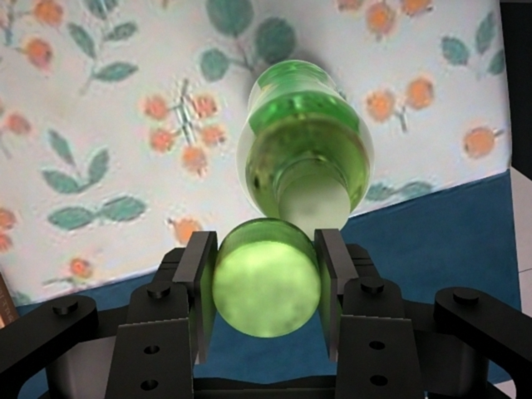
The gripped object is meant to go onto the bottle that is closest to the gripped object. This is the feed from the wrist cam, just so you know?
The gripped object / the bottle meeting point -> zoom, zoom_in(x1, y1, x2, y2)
zoom_in(130, 89, 440, 399)
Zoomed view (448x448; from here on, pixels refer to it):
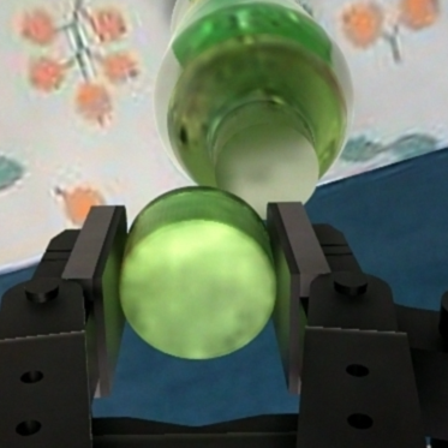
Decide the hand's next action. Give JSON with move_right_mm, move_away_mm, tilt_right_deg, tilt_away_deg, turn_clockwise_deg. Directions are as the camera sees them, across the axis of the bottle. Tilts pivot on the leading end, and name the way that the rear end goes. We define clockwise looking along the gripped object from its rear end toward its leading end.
{"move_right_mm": 16.6, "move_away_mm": -4.3, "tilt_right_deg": -1, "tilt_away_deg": 3, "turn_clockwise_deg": 0}
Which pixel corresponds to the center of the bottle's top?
(266, 172)
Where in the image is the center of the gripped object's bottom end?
(198, 253)
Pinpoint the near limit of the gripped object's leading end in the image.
(191, 185)
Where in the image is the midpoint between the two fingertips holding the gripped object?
(197, 259)
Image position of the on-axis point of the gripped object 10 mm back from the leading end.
(197, 276)
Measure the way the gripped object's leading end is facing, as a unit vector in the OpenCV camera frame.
[0.01, -0.31, 0.95]
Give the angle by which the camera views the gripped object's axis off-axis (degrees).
25 degrees
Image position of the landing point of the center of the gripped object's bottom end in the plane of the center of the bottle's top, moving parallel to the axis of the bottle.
(199, 193)
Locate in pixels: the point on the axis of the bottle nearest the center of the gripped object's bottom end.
(277, 229)
